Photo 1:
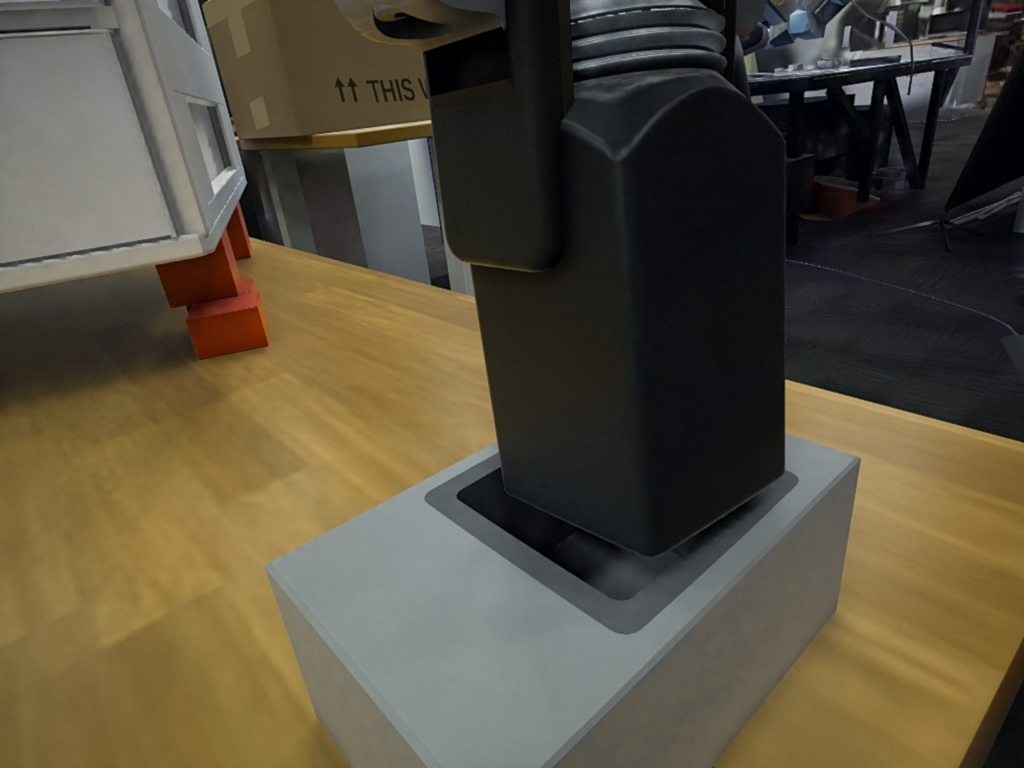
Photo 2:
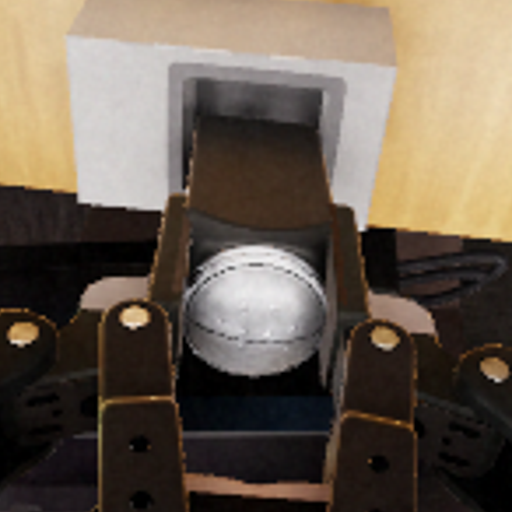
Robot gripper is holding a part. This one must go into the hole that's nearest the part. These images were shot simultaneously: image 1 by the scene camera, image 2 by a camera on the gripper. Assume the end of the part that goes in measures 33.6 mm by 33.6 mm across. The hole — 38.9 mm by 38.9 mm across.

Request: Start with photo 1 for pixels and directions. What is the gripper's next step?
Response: Tilt the part's back end 3° right and 9° toward the camera, pivoting on its leading end. Twist it 3° counterclockwise, as seen from its back end. Shift the part 0.57 cm left and 0.40 cm away from the camera. Then slide it straight in.

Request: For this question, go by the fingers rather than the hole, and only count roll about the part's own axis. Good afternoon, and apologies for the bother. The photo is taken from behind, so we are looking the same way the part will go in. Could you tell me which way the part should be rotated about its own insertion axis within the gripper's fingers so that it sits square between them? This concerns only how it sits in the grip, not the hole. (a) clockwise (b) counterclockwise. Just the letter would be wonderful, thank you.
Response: b

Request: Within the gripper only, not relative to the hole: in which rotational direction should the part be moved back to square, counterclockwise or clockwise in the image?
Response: Counterclockwise

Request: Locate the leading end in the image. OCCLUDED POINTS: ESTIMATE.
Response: [640, 484]

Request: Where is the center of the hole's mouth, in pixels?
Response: [605, 487]

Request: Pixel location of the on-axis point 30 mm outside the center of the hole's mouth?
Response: [598, 324]

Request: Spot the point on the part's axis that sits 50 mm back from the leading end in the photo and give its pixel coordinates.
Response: [614, 162]

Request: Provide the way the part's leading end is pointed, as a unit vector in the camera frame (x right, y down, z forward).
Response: [0.13, 0.95, 0.27]

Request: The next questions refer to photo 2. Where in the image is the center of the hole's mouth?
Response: [251, 144]

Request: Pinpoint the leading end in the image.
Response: [251, 171]

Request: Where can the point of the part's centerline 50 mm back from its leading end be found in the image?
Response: [253, 278]

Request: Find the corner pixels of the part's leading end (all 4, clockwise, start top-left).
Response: [196, 110], [319, 123], [301, 227], [186, 216]

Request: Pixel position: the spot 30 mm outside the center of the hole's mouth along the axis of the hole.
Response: [241, 211]

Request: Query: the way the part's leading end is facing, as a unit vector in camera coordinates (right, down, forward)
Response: [0.00, -0.49, 0.87]

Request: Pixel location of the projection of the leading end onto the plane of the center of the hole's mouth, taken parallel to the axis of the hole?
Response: [252, 164]

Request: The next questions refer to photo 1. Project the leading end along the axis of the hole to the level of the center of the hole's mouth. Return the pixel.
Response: [640, 501]
